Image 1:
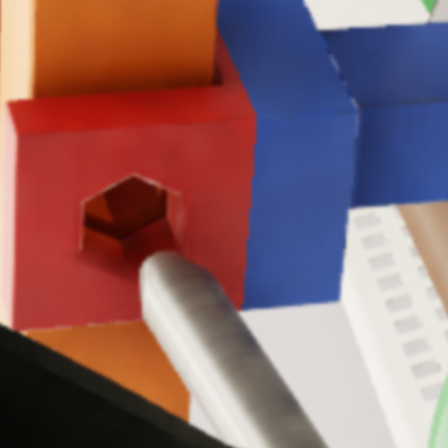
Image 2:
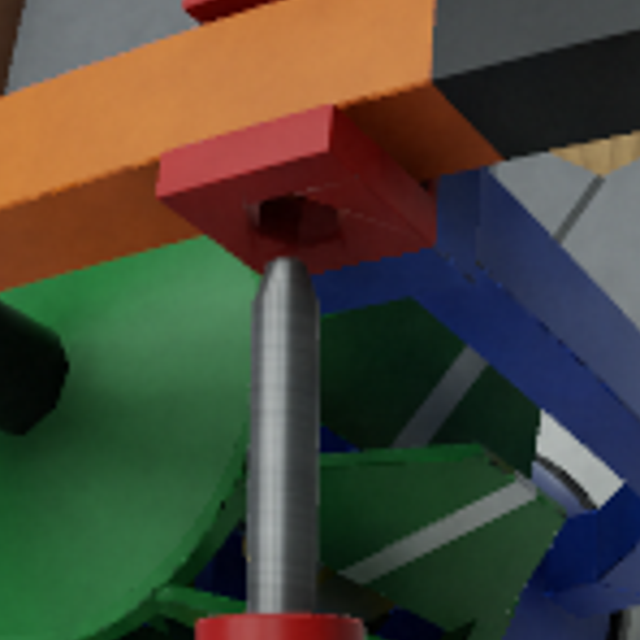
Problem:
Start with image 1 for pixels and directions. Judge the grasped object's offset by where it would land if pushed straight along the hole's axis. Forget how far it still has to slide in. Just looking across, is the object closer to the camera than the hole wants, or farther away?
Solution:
farther away
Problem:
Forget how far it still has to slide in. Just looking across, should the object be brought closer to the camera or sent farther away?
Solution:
closer
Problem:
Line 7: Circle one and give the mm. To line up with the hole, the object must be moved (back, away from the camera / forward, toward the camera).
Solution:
Forward, toward the camera, 2.1 mm
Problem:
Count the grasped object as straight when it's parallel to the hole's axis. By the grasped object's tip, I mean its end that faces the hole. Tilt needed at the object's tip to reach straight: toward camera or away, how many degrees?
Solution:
Away, 5°
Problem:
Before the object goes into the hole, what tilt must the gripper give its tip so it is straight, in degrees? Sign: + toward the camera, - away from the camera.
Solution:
-5°
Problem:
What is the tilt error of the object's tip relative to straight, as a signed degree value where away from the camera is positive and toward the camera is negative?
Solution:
-5°
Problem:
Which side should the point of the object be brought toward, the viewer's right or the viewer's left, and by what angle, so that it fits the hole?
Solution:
The viewer's right, 9°
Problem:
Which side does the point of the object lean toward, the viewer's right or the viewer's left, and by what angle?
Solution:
The viewer's left, 9°
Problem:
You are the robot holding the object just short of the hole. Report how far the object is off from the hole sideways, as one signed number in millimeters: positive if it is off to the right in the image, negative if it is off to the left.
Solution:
+1.0 mm
